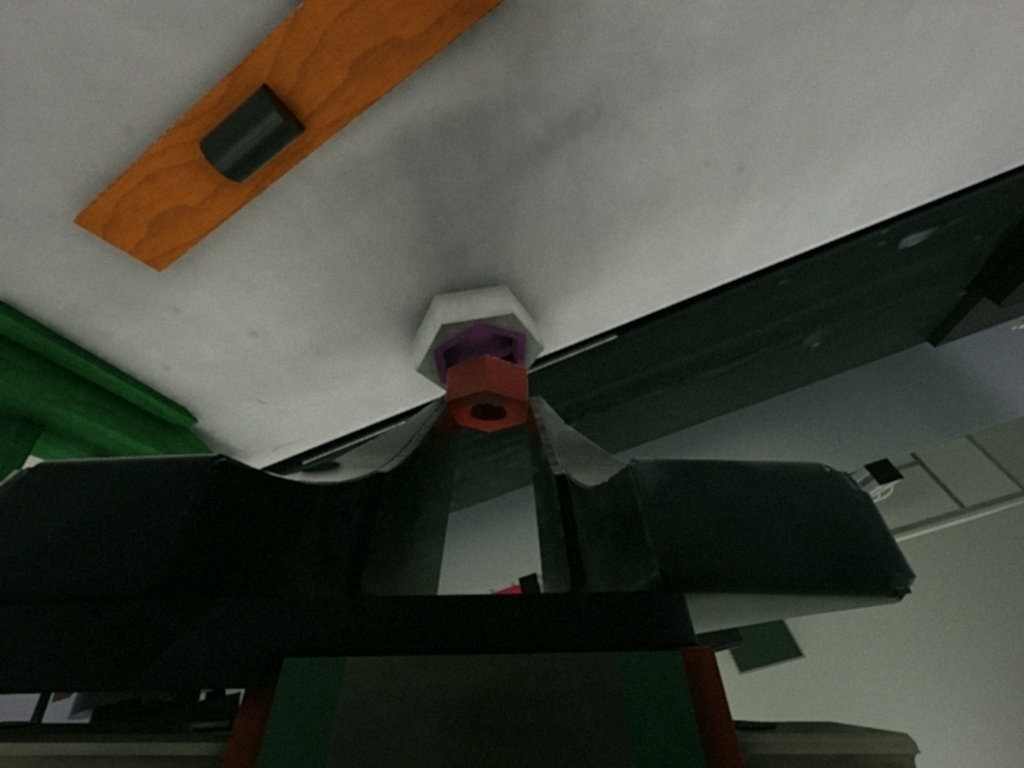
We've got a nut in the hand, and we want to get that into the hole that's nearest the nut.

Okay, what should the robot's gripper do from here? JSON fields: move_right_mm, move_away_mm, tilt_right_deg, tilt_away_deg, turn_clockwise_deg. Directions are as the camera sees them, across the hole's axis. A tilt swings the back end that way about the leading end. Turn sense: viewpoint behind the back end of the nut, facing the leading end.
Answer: {"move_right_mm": -0.8, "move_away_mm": 0.5, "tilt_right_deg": 14, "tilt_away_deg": -4, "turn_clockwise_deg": 0}

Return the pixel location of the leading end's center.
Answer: [488, 379]

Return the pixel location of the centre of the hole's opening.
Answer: [481, 359]

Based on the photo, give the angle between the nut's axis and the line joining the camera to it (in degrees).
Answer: 58.0 degrees

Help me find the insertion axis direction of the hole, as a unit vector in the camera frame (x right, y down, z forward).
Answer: [-0.23, -0.78, 0.58]

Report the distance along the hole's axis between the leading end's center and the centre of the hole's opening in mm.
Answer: 10.6 mm

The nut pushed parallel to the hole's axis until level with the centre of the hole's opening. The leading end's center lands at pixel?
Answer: [483, 358]

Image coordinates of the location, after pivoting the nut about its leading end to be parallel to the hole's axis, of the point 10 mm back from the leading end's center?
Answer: [494, 401]
